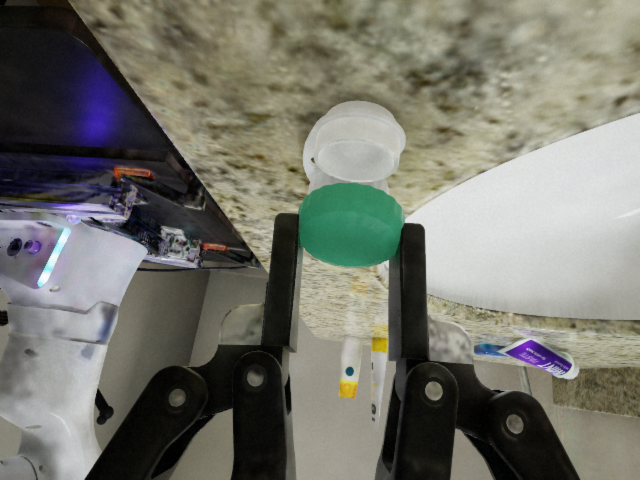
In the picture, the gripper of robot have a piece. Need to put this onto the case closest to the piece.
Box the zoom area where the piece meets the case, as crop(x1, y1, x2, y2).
crop(240, 90, 440, 290)
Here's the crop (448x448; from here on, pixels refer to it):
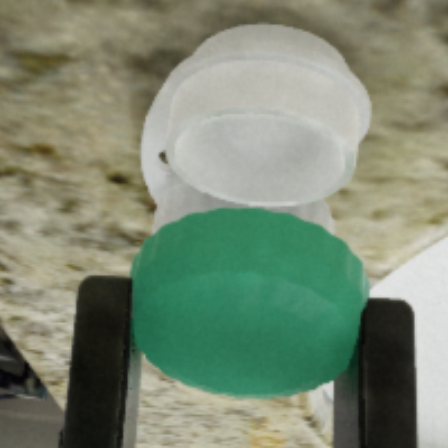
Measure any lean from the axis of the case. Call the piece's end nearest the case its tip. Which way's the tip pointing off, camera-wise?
Away from the camera.
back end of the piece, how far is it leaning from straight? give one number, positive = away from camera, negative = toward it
-15°
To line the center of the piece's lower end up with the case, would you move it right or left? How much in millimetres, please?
Left, 0.7 mm
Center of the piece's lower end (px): (248, 287)
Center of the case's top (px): (258, 162)
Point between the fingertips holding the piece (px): (243, 307)
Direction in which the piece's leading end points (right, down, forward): [0.13, -0.82, 0.56]
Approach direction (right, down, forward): [0.13, -0.94, 0.32]
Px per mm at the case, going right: 7.1
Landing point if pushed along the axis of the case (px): (263, 162)
